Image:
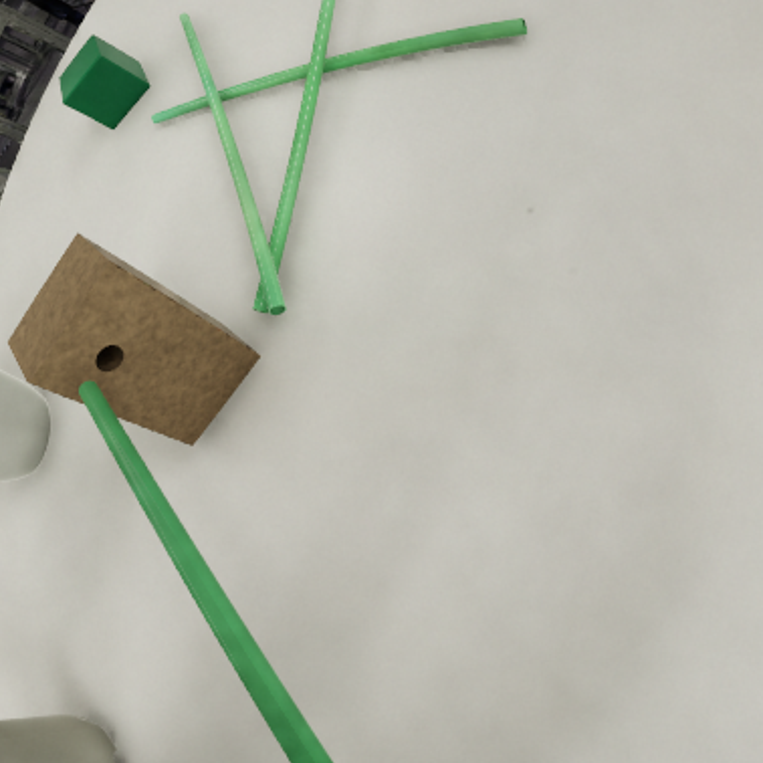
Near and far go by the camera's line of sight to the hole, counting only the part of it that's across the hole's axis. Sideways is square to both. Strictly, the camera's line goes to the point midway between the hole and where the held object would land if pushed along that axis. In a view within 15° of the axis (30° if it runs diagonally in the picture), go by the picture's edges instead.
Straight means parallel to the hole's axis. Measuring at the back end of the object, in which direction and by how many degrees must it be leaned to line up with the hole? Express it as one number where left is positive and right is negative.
-2°
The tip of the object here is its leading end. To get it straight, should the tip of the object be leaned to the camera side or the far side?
Lean it 2° to the camera side.
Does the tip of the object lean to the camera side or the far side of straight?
It leans to the far side, by 2°.
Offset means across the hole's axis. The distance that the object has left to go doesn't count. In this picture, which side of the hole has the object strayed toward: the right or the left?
It has strayed toward the left.
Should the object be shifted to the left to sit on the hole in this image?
No
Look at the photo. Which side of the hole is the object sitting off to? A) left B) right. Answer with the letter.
A
